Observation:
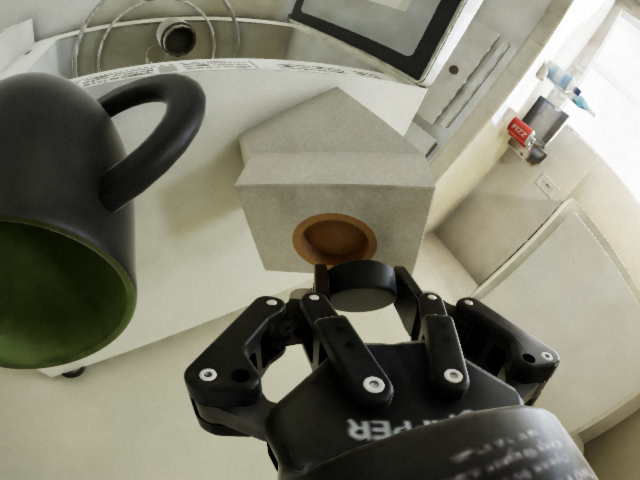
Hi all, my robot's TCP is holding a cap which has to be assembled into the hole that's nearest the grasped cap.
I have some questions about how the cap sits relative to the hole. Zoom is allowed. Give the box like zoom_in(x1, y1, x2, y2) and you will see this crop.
zoom_in(280, 150, 470, 340)
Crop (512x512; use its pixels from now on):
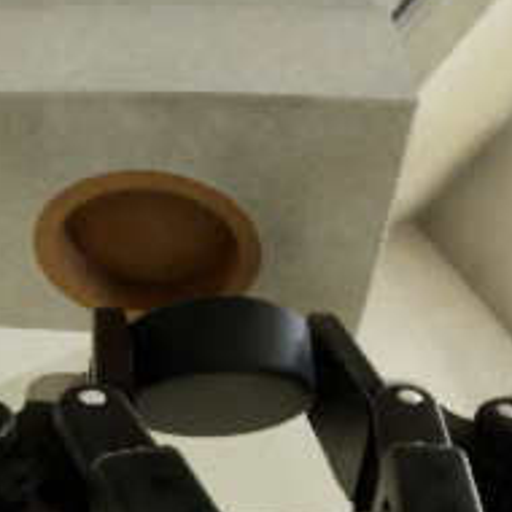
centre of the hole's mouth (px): (146, 255)
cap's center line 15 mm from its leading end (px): (217, 399)
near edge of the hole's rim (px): (147, 188)
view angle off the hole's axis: 49°
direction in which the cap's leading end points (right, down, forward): [0.02, -0.84, 0.55]
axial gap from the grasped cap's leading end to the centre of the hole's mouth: 17.7 mm
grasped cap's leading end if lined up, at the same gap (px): (139, 315)
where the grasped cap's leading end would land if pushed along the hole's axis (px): (216, 278)

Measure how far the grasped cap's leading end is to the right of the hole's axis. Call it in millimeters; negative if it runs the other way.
16.9

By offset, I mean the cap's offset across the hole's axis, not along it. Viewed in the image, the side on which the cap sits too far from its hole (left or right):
Right

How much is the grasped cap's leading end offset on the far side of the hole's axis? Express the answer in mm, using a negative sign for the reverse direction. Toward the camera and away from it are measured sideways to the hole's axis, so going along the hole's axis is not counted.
6.4

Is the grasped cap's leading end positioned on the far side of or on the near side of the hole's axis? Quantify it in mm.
far side, 6.4 mm

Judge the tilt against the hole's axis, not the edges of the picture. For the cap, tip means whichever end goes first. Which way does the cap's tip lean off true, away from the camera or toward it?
Toward

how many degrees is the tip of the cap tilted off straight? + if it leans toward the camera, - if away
+10°

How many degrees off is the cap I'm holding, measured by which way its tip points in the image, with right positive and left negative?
-6°

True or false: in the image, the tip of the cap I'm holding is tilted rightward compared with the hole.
False
